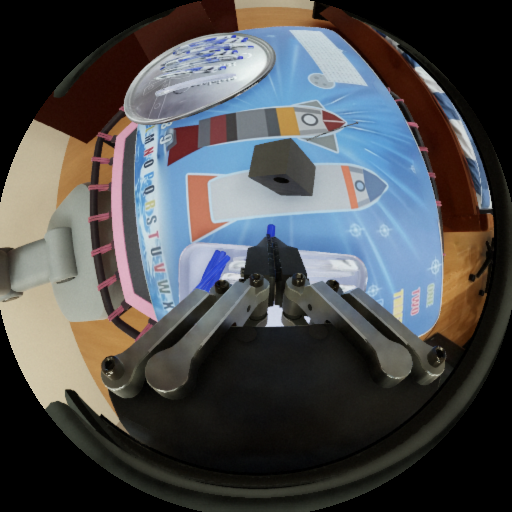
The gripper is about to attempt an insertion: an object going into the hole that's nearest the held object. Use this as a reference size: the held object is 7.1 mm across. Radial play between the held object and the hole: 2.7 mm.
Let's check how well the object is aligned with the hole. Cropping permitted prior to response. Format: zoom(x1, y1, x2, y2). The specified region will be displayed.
zoom(240, 140, 340, 240)
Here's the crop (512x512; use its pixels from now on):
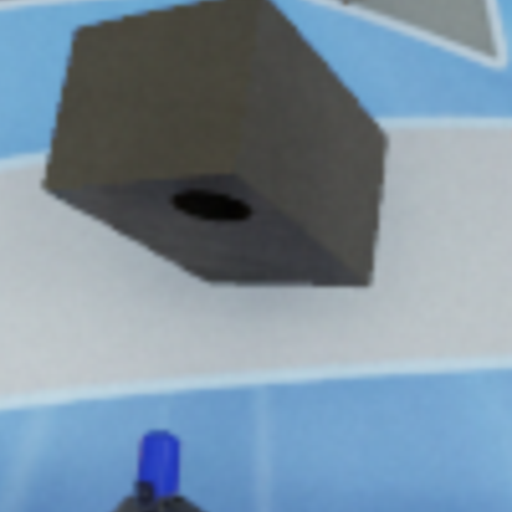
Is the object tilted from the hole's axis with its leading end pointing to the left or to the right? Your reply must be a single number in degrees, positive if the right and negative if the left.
-5
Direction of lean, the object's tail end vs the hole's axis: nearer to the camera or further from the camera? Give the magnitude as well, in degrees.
Can't tell exactly from this view: probably between 15° nearer and 13° further. I'd look again from closer, or from another side.
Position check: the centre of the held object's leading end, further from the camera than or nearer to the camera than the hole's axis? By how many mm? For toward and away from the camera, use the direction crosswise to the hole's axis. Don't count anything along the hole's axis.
Unclear from this view: somewhere between 7 mm nearer and 4 mm further. I'd look again from closer, or from another side.
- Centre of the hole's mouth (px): (211, 207)
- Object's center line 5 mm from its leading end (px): (158, 467)
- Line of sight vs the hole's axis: 70°
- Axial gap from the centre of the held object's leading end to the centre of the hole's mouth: 36 mm
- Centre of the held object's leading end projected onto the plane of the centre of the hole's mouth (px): (199, 201)
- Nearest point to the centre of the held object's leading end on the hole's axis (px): (173, 435)
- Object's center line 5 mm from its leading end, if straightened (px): (155, 466)
